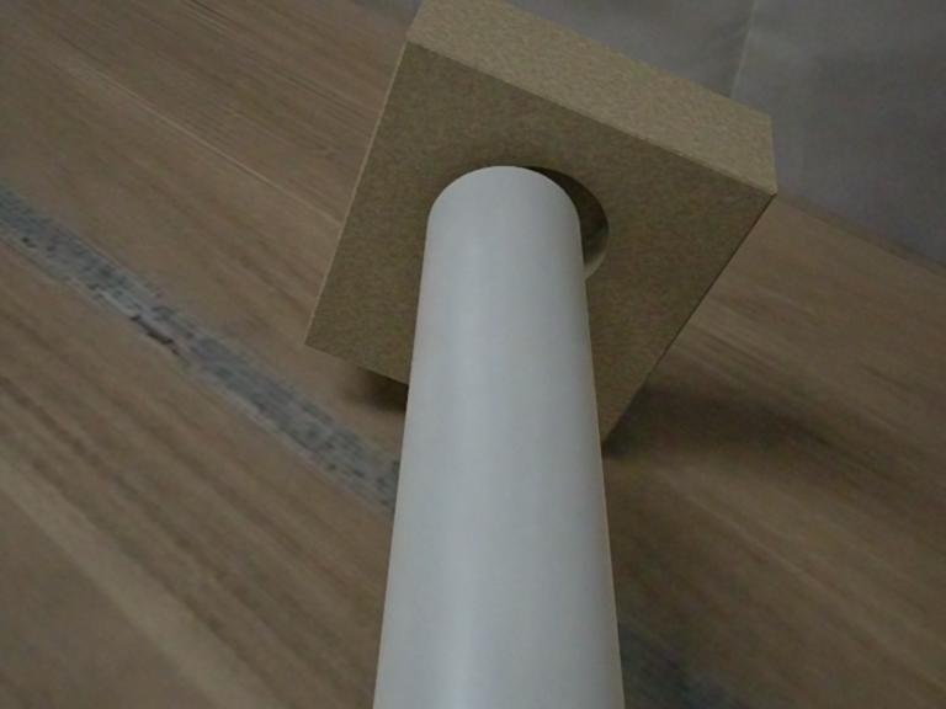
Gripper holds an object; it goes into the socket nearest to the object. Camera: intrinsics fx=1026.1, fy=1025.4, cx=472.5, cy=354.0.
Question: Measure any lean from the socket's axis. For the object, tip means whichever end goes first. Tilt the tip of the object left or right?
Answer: Right

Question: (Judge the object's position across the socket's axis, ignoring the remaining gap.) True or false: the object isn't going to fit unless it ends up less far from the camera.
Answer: False

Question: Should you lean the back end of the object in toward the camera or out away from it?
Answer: away

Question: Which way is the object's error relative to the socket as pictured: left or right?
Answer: Left

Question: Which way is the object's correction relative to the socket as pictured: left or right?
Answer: Right
